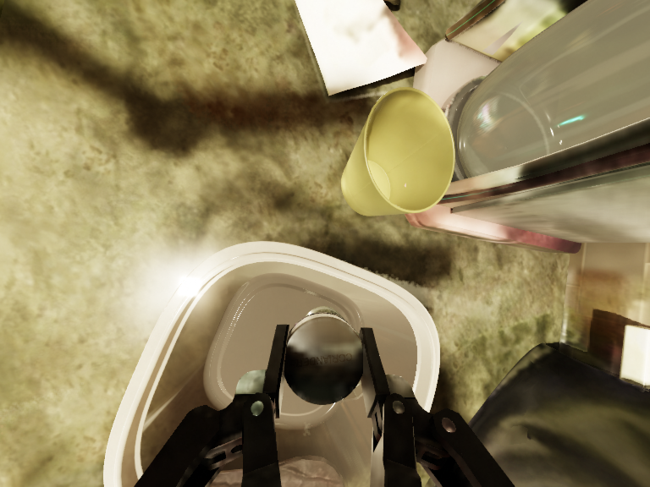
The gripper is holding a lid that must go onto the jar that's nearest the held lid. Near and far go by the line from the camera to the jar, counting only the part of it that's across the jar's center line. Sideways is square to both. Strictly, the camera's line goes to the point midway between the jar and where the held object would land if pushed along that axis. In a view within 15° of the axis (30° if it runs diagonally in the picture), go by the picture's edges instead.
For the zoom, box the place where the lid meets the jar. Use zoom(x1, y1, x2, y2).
zoom(200, 250, 390, 440)
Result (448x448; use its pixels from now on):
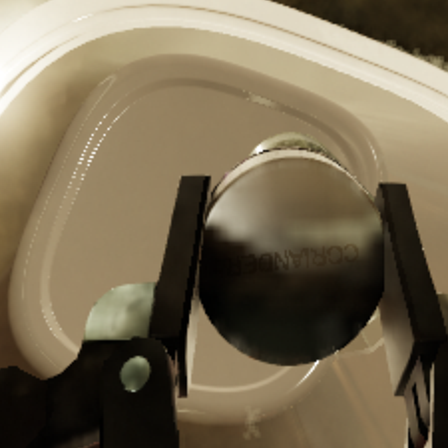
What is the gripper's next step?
Swing the lid's back end 3° to the right and 12° away from the viewer, pivoting on its leading end. Shift the lid 9 mm to the right and 25 mm away from the viewer. Then guide it straight on.
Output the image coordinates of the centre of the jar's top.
(352,287)
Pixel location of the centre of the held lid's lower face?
(288,239)
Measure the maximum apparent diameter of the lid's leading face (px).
194 px
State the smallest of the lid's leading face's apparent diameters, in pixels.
179 px
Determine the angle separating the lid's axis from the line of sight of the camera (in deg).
16°
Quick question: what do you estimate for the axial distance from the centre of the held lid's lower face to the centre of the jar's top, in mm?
8 mm
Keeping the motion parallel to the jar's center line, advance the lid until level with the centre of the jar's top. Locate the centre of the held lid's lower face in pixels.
(282,226)
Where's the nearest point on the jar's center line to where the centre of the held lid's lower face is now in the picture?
(361,303)
